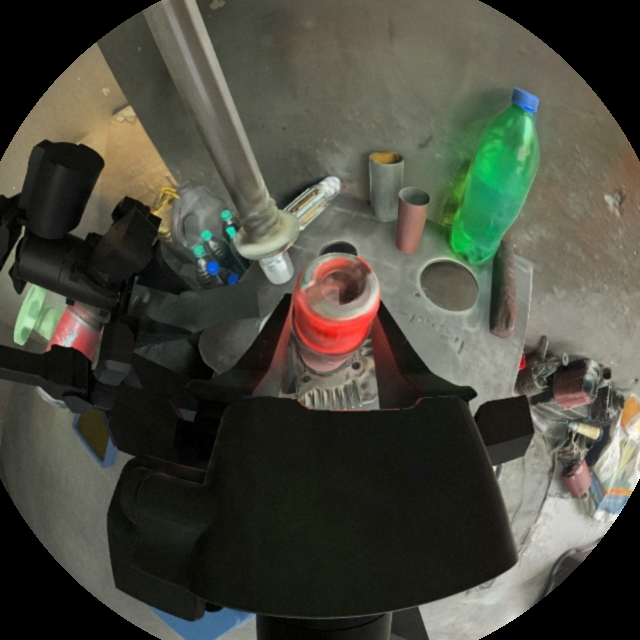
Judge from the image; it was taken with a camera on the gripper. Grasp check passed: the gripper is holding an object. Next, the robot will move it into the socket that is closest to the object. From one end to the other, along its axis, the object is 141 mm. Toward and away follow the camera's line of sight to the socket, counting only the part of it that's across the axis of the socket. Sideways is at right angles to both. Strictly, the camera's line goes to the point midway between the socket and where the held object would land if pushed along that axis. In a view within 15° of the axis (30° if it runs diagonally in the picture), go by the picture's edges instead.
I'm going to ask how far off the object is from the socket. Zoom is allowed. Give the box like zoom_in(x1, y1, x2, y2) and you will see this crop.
zoom_in(190, 200, 400, 410)
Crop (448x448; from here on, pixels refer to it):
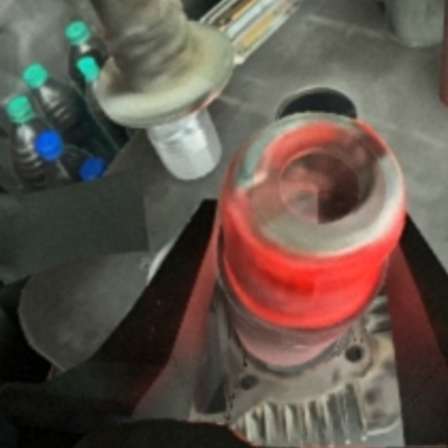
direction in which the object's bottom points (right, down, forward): [-0.03, 0.29, 0.96]
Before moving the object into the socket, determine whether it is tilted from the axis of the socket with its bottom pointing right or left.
left
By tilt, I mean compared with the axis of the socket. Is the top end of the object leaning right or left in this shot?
Right.
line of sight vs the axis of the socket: 20°
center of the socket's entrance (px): (290, 322)
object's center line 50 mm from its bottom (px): (292, 288)
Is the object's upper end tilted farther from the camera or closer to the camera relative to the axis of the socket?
closer
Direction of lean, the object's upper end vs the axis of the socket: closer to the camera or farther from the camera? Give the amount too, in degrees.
closer, 12°
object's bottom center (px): (285, 314)
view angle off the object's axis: 11°
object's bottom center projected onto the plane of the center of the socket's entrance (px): (289, 323)
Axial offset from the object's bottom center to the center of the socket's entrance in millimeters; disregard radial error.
Hard to tell from this far: probably 9 to 35 mm. A closer look would settle it.
